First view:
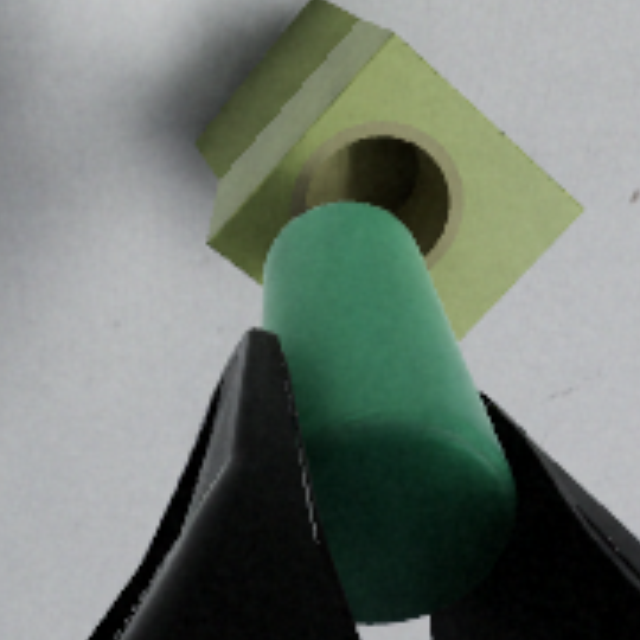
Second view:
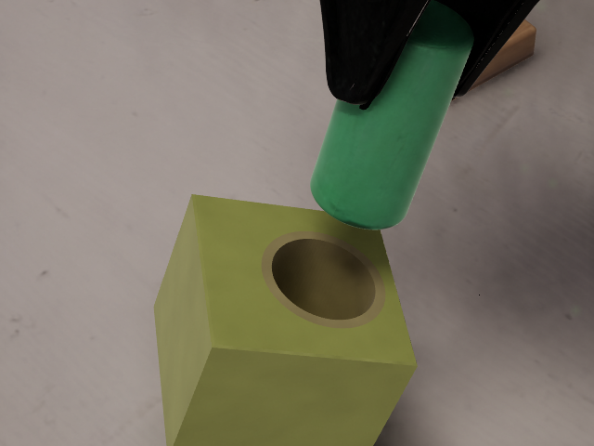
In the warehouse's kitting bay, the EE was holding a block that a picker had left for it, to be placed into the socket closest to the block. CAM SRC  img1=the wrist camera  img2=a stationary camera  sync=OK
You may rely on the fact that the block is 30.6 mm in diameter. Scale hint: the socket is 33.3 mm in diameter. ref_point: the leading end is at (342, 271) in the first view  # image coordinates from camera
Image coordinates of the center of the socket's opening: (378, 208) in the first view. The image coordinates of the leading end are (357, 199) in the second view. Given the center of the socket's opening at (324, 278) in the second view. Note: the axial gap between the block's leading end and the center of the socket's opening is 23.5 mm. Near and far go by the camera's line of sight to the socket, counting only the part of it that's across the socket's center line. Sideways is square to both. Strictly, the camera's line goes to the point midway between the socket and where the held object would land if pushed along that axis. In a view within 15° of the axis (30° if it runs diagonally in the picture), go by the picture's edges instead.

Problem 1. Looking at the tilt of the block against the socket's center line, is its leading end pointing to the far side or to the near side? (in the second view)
Near side
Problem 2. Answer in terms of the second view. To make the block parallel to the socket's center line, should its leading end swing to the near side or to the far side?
Far side
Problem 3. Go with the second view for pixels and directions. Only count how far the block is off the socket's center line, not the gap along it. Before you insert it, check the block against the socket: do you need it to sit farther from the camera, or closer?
Closer
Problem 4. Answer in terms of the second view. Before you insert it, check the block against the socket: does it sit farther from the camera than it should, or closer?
Farther
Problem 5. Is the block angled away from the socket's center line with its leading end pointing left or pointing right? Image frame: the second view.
Right
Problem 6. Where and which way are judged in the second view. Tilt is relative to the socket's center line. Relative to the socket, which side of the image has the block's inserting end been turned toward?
Right
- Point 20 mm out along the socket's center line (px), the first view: (394, 239)
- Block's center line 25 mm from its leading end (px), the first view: (355, 345)
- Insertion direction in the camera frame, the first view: [-0.11, -0.24, 0.96]
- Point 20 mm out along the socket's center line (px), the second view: (345, 231)
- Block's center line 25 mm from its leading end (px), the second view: (382, 130)
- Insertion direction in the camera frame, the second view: [-0.30, 0.71, 0.64]
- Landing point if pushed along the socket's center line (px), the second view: (332, 254)
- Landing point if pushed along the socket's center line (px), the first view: (331, 230)
